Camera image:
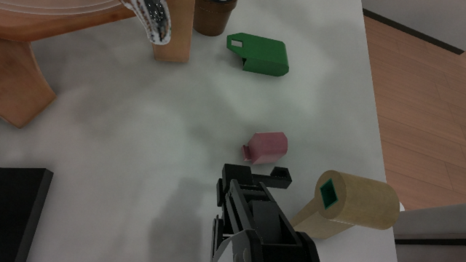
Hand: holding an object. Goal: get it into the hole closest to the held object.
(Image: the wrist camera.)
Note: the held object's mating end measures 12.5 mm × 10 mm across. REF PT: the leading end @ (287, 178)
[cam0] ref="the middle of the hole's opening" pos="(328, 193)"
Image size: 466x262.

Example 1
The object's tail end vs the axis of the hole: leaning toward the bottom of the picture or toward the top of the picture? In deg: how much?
Down, 6°

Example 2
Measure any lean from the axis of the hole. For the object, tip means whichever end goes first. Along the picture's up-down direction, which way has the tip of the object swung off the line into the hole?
Upward

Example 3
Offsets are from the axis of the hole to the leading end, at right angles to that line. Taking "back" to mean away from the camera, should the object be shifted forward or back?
forward

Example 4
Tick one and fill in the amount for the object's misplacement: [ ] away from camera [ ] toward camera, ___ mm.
Away from camera, 2.3 mm

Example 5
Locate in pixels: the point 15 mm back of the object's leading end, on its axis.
(269, 176)

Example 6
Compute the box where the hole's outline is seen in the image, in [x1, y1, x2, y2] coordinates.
[320, 179, 337, 208]

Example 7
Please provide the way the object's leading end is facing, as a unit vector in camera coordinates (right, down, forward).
[0.96, 0.16, 0.24]

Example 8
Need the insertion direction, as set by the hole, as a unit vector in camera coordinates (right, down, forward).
[0.96, 0.24, 0.15]

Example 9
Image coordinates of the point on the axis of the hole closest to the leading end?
(287, 184)

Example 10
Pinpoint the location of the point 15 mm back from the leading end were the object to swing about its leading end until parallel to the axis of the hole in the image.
(268, 174)

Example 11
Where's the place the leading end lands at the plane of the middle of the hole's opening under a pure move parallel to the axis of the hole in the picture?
(327, 187)
